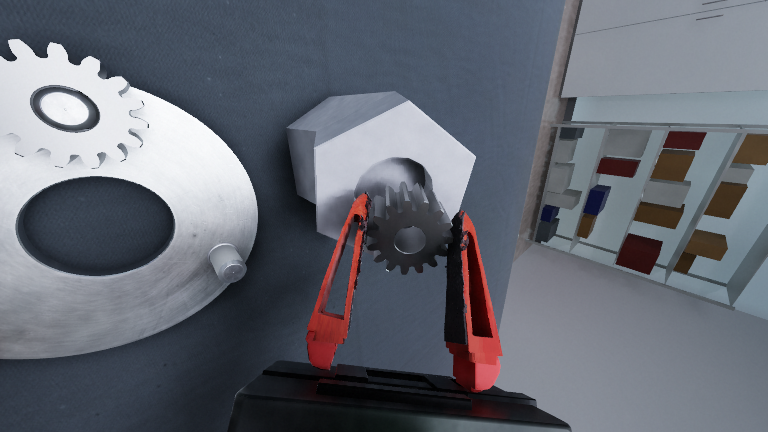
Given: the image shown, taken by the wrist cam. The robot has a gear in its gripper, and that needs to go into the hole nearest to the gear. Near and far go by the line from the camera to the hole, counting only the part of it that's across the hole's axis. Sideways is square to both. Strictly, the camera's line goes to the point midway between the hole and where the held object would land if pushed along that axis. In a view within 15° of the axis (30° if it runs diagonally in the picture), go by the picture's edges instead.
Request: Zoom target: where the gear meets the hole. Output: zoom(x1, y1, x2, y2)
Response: zoom(300, 100, 470, 270)
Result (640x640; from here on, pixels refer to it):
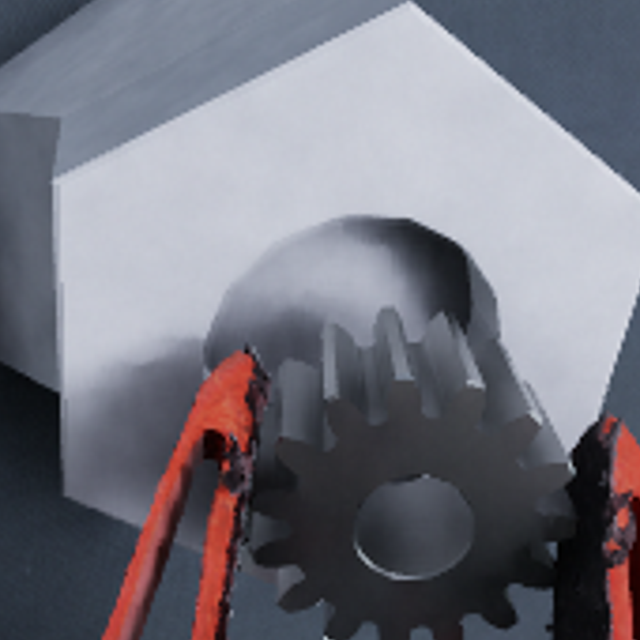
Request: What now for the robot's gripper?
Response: Swing the gear's tail end 6 deg right and 10 deg to the far side, pivoting on its leading end. Shift the gear 12.7 mm to the near side. Then push it straight in.
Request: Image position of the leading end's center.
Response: (396, 439)
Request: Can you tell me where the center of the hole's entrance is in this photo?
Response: (355, 360)
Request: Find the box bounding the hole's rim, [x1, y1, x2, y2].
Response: [203, 215, 500, 483]
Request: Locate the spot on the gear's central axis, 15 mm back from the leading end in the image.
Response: (406, 488)
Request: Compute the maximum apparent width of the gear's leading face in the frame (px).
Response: 281
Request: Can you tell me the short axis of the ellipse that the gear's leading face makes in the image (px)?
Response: 247
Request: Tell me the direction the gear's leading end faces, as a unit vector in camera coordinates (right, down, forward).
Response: [-0.01, -0.45, 0.89]
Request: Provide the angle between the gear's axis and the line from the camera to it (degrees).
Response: 27
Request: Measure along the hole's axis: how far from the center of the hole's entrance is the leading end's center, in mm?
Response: 4.9 mm
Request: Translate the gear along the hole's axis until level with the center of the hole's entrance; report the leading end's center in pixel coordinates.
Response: (389, 421)
